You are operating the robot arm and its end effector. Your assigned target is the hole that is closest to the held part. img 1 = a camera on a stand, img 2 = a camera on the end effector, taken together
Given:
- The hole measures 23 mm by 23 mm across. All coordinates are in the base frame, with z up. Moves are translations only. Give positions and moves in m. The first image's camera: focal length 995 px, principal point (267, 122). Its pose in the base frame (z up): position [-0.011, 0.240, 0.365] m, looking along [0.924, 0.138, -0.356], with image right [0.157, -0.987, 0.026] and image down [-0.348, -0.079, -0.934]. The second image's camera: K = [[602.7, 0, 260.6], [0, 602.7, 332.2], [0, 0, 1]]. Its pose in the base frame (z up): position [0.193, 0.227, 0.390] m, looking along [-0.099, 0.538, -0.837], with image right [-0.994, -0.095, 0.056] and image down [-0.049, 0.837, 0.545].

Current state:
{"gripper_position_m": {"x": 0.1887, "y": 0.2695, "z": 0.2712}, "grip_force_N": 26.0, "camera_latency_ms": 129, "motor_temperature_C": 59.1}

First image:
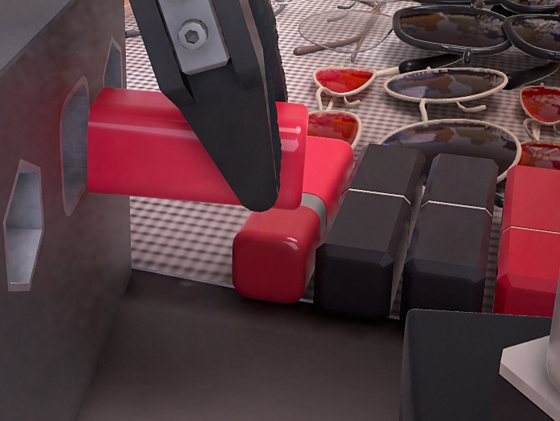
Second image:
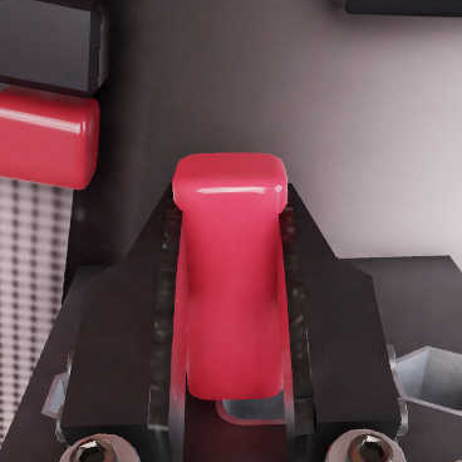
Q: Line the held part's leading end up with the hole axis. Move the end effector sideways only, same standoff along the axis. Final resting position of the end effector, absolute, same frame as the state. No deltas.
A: {"x": 0.1802, "y": 0.2687, "z": 0.2731}

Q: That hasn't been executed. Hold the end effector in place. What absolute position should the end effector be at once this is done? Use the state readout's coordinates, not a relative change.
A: {"x": 0.1887, "y": 0.2695, "z": 0.2712}
